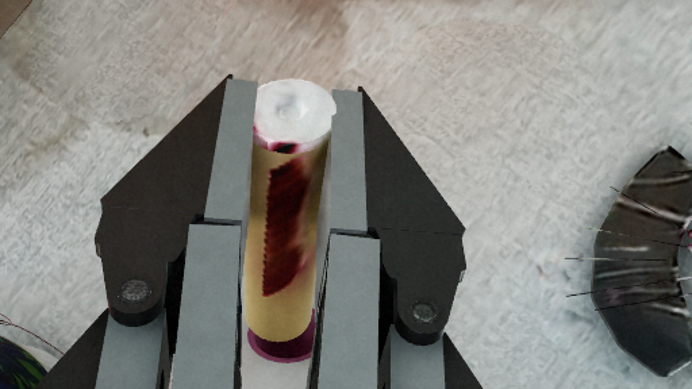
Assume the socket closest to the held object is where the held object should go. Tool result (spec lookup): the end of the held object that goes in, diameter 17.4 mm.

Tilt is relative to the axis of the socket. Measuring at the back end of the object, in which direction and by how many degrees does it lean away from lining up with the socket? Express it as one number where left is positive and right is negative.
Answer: -4°

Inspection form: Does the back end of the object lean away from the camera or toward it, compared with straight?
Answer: The back end leans 16° toward the camera.

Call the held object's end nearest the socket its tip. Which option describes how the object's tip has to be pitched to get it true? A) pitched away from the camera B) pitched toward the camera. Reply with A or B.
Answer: B

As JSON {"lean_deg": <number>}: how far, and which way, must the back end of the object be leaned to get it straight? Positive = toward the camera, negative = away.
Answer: {"lean_deg": -16}

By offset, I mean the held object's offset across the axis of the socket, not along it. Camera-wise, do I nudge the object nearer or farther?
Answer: farther

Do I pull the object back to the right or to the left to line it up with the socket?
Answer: right

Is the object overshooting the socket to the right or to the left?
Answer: left
